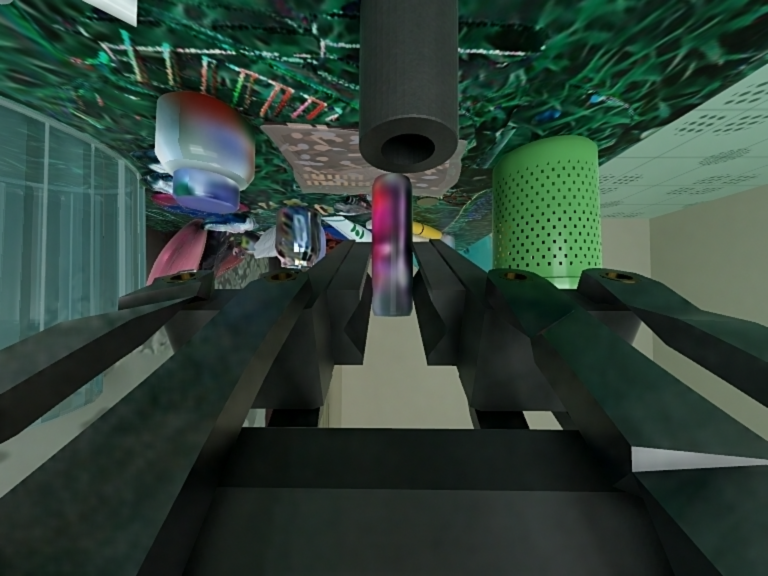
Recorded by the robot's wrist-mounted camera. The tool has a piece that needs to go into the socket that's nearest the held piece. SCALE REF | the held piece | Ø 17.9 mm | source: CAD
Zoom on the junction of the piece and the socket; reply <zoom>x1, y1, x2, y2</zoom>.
<zoom>230, 60, 500, 330</zoom>
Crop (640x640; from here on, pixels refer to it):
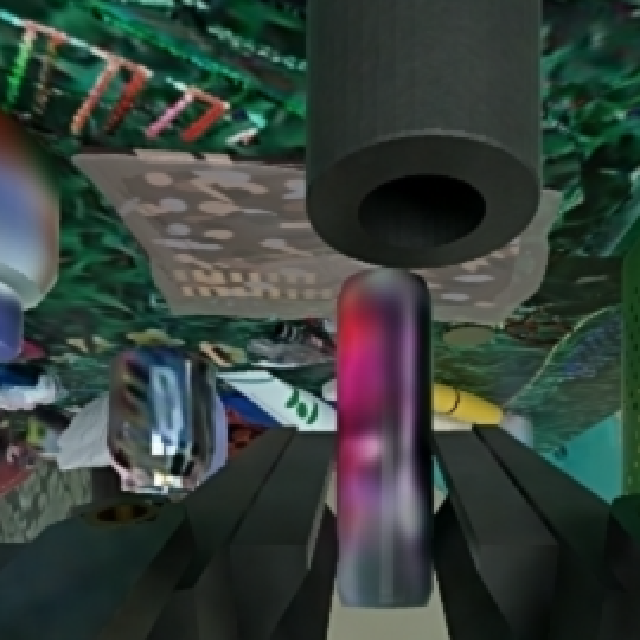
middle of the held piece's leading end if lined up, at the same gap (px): (421, 262)
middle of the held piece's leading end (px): (384, 288)
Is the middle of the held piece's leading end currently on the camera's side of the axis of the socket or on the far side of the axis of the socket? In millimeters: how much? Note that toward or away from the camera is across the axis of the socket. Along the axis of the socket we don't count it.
far side, 9.5 mm
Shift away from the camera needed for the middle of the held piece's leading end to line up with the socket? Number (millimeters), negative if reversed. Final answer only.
-9.5
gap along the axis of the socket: 8.3 mm
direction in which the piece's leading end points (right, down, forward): [0.00, -1.00, 0.04]
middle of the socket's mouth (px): (421, 214)
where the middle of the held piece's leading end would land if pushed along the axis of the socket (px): (384, 244)
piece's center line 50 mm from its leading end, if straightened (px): (382, 555)
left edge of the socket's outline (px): (357, 216)
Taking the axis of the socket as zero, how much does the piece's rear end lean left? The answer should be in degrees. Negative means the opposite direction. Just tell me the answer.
-0.4
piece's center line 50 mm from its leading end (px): (384, 555)
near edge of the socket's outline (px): (423, 174)
